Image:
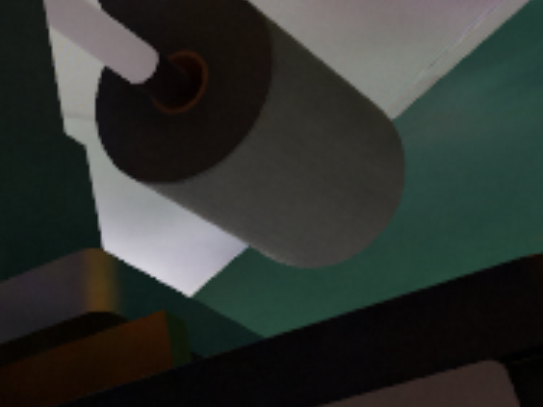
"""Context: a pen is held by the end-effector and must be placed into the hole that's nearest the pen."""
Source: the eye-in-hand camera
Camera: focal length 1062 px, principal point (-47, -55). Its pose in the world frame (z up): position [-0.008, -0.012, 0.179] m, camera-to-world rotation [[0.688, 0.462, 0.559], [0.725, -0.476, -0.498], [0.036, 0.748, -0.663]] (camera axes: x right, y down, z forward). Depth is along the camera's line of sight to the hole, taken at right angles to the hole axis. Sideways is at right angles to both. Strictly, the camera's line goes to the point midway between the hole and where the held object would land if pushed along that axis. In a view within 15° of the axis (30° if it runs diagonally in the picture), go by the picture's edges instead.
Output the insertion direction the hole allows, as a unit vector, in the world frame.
[1.00, 0.00, 0.00]
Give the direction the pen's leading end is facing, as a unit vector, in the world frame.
[1.00, -0.03, -0.01]
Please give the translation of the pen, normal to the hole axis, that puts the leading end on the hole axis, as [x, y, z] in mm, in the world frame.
[0.0, 1.1, -1.1]
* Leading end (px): (174, 88)
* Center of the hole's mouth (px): (178, 82)
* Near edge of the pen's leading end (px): (187, 97)
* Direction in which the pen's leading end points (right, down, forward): [0.67, 0.47, 0.58]
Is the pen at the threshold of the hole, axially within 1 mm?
Yes
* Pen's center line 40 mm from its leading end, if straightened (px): (47, 2)
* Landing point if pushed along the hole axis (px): (174, 88)
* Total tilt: 2 degrees
